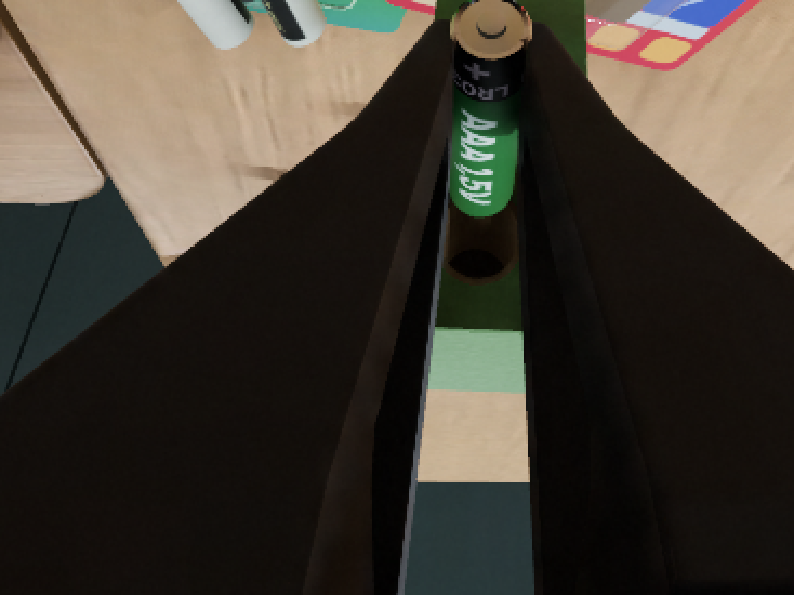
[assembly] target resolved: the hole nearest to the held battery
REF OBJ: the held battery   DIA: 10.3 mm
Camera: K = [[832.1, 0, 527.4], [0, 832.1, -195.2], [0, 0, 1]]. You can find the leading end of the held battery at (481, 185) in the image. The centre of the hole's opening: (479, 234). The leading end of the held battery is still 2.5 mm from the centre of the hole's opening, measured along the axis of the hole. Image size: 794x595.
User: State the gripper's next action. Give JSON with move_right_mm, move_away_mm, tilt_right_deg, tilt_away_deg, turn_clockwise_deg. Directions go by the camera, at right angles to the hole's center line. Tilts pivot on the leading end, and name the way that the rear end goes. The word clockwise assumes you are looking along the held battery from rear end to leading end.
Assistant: {"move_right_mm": 0.4, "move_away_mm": -6.4, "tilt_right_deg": 1, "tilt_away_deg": -4, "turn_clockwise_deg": 0}
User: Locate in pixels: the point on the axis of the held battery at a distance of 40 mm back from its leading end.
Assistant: (490, 41)
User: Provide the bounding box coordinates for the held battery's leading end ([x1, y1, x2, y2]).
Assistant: [448, 154, 513, 218]
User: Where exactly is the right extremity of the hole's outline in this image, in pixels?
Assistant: (518, 237)
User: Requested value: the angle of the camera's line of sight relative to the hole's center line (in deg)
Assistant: 18°
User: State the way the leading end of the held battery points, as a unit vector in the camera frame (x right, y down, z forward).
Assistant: [-0.07, 0.76, 0.65]
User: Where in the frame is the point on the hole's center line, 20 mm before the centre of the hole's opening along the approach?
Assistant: (483, 183)
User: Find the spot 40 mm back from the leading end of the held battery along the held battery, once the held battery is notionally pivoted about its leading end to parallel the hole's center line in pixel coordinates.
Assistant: (491, 60)
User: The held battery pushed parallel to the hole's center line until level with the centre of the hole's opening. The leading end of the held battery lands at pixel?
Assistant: (480, 191)
